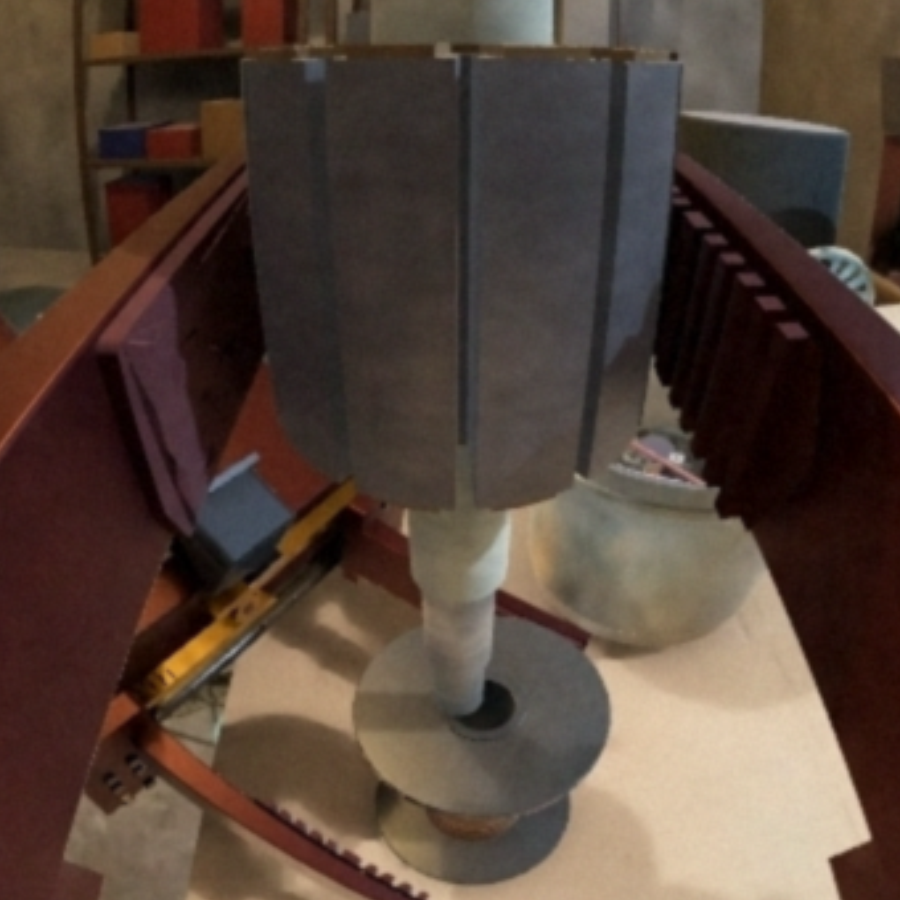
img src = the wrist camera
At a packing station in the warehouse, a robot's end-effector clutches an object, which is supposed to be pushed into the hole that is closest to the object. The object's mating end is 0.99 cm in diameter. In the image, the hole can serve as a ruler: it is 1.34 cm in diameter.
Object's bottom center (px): (458, 697)
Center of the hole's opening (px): (482, 704)
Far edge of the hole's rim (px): (483, 679)
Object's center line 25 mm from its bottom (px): (458, 635)
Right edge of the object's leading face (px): (482, 699)
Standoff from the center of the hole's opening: 5.6 mm
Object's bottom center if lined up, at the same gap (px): (483, 691)
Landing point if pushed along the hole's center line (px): (457, 710)

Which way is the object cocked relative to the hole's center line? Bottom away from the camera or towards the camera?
Away

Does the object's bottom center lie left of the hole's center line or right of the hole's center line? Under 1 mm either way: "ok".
Left

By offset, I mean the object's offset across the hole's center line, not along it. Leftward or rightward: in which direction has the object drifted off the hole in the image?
Leftward

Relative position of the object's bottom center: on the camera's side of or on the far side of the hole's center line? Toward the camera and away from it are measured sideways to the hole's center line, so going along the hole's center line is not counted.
Camera's side
